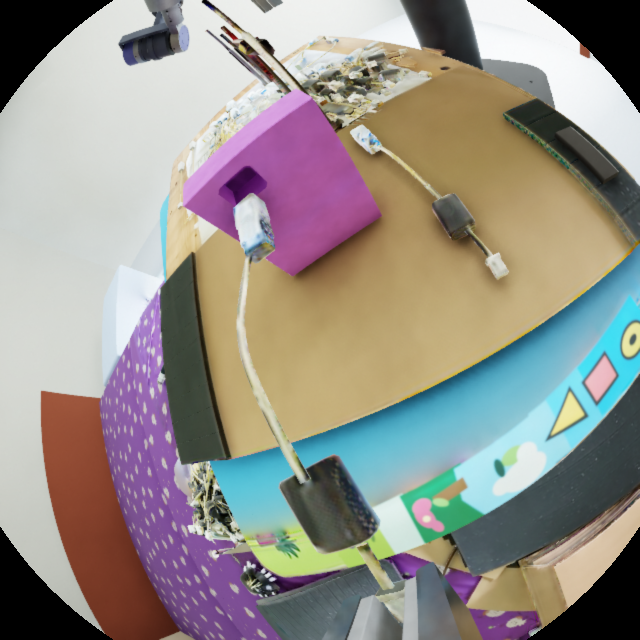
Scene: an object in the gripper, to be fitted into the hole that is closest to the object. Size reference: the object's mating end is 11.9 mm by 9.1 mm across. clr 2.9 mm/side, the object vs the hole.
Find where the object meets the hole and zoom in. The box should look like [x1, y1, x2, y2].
[160, 110, 320, 270]
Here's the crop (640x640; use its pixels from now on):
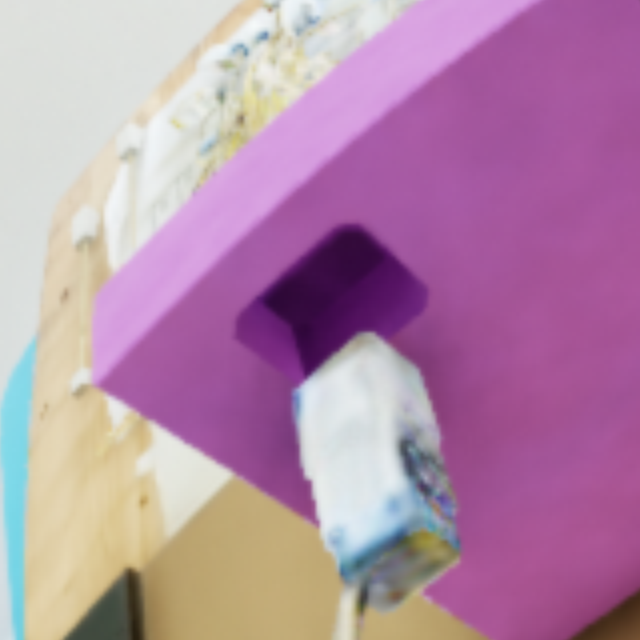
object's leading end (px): (353, 381)
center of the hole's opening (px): (332, 311)
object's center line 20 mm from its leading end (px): (388, 498)
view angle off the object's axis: 34 deg
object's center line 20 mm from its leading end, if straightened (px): (392, 500)
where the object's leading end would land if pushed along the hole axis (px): (344, 353)
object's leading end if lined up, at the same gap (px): (340, 339)
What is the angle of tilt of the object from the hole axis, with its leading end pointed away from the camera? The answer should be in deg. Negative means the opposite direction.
1
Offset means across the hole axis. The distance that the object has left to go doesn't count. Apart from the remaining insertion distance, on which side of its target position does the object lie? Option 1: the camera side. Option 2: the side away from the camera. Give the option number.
2
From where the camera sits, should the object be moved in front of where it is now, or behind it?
in front
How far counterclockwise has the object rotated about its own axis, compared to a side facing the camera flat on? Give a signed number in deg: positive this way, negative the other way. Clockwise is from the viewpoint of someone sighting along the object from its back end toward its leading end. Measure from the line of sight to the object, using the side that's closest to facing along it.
30
